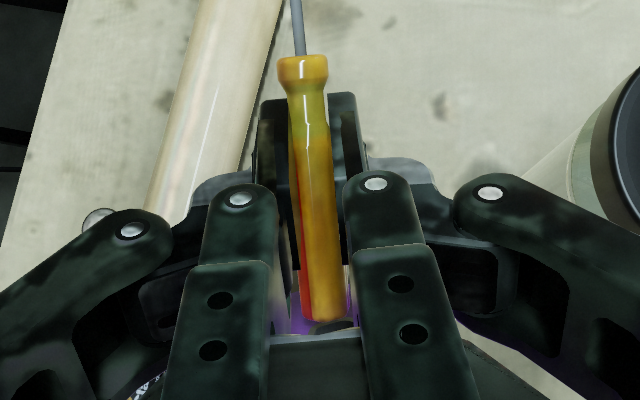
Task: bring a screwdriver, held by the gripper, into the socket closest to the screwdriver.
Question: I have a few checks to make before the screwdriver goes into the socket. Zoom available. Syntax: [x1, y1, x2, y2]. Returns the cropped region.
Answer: [160, 80, 480, 400]
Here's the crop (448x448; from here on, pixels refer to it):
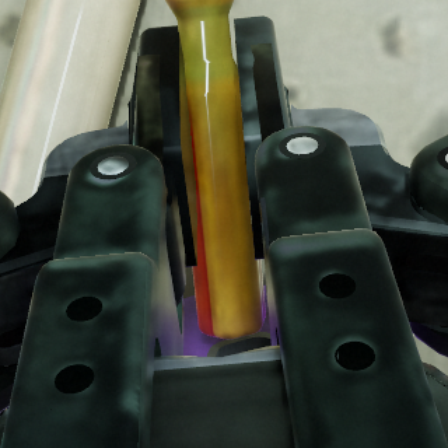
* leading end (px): [233, 328]
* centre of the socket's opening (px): [254, 358]
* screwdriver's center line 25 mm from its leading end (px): [219, 186]
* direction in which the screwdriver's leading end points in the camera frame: [0.09, 0.97, 0.22]
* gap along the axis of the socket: 3.5 mm
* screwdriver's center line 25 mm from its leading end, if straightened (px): [220, 192]
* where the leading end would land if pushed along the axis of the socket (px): [234, 346]

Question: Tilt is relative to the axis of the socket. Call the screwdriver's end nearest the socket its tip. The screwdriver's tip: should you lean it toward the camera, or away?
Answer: away

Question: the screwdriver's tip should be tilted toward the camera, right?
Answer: no

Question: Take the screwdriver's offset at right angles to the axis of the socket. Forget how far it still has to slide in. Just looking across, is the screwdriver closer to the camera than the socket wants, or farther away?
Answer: farther away

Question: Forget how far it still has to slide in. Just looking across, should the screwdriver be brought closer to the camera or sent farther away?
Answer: closer
